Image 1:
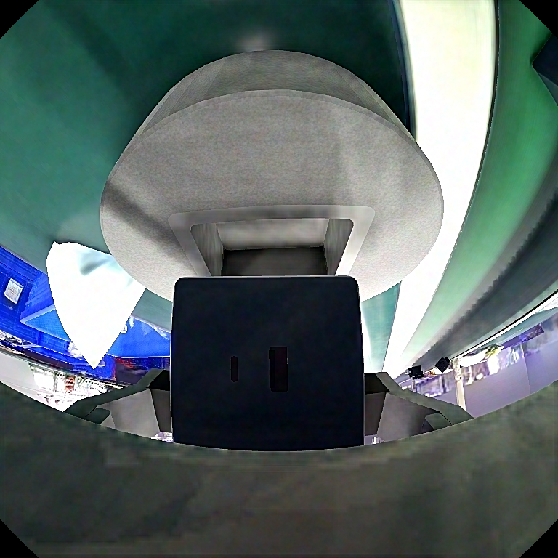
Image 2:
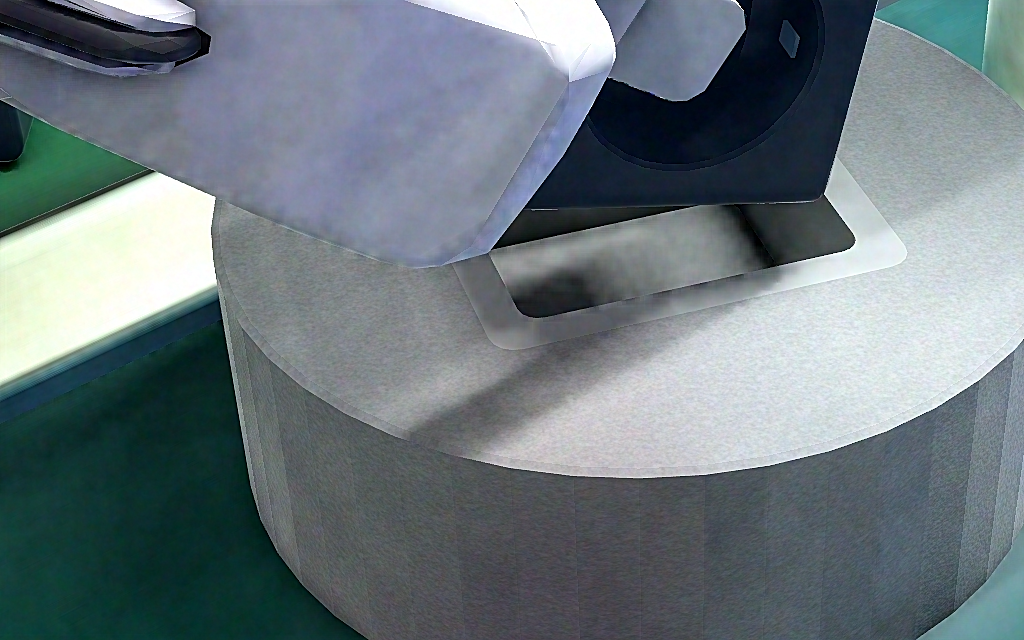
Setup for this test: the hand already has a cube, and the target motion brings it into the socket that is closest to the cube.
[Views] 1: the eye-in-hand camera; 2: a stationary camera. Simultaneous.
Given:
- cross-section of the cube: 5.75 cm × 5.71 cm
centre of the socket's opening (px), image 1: [273, 264]
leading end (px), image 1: [267, 293]
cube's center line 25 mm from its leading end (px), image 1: [267, 357]
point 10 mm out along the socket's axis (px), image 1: [274, 284]
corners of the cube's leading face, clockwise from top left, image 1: [177, 273], [355, 271], [322, 305], [214, 306]
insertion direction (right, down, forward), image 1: [-0.04, -0.89, 0.46]
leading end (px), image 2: [615, 124]
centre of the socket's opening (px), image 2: [636, 187]
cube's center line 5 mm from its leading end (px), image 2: [620, 99]
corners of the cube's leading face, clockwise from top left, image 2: [425, 45], [711, 43], [818, 209], [503, 218]
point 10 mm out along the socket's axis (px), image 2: [635, 140]
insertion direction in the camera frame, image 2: [0.05, 0.79, 0.62]
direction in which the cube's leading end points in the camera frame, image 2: [-0.14, 0.80, 0.58]
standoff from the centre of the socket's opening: 16.1 mm
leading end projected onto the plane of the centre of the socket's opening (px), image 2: [617, 201]
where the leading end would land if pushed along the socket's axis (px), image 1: [266, 259]

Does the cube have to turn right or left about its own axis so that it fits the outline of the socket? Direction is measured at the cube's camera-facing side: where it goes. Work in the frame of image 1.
left

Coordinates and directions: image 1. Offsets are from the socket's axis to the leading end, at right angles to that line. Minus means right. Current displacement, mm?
2.9 mm

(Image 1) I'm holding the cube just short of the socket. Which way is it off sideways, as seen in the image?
Left.

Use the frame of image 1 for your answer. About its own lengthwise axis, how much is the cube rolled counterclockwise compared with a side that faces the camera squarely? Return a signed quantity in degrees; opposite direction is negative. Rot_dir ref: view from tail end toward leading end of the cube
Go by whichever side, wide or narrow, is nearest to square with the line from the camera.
1

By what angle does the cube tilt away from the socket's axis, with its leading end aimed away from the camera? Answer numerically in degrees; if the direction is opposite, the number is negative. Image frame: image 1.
-11

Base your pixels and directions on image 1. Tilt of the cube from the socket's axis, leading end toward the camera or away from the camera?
toward

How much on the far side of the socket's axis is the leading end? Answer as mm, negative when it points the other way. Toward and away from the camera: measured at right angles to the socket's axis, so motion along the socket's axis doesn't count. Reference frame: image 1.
-4.4

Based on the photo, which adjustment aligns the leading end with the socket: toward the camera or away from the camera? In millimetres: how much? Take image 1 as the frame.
4.4 mm away

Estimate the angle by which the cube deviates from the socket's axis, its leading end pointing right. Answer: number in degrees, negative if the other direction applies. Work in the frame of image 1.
1

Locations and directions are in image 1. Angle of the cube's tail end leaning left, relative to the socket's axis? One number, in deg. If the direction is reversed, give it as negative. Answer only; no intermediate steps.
1

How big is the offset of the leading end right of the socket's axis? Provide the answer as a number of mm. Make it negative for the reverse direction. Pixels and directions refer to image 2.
-3.4
